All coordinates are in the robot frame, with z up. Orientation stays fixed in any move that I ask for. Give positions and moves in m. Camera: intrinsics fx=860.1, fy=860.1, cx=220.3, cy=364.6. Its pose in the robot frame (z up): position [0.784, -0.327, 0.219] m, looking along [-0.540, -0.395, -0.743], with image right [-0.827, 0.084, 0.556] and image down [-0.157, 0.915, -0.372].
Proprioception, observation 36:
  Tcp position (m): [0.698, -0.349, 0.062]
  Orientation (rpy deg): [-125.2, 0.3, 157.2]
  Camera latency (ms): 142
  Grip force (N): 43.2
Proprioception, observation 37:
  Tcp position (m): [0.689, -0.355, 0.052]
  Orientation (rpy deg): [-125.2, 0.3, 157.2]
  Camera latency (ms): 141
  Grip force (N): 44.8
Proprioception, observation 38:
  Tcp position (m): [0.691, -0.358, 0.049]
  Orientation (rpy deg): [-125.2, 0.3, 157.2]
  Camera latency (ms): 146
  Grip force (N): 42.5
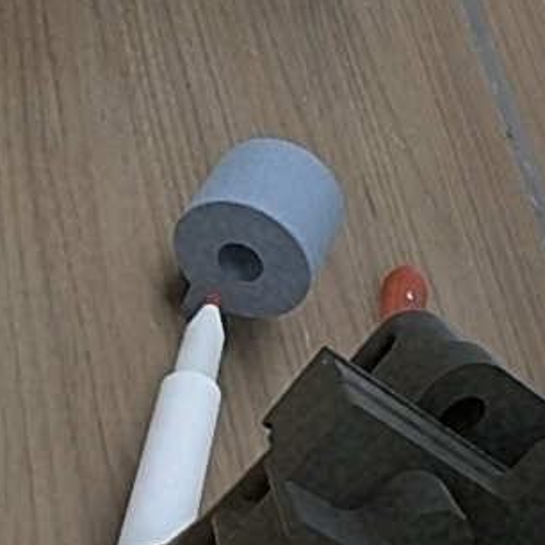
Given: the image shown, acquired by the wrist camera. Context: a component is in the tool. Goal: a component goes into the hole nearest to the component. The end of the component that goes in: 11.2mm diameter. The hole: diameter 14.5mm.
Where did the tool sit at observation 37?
[0.689, -0.355, 0.052]
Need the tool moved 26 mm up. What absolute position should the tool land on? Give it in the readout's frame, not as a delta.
[0.691, -0.358, 0.075]
